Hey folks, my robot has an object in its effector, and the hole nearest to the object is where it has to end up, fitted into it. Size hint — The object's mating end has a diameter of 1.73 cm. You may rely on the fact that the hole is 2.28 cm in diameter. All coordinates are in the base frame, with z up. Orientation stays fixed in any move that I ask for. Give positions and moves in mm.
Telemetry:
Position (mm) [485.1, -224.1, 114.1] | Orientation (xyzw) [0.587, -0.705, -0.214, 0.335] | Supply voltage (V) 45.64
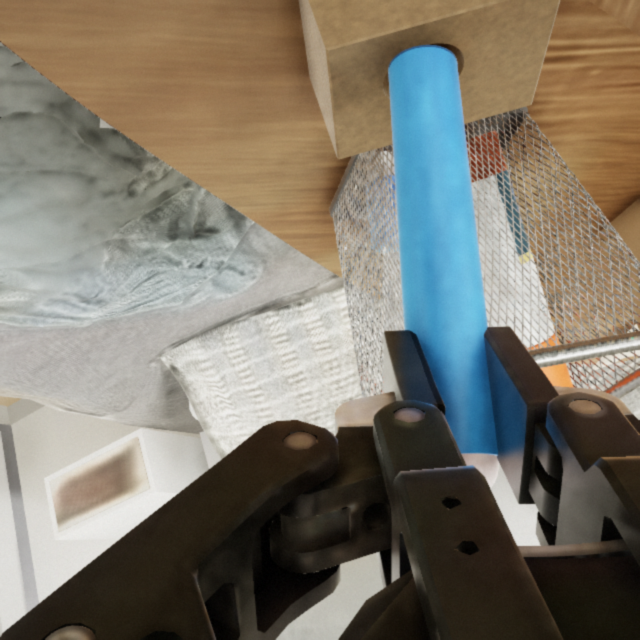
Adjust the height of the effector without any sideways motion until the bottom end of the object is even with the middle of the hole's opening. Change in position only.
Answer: [0.0, 0.0, -7.4]
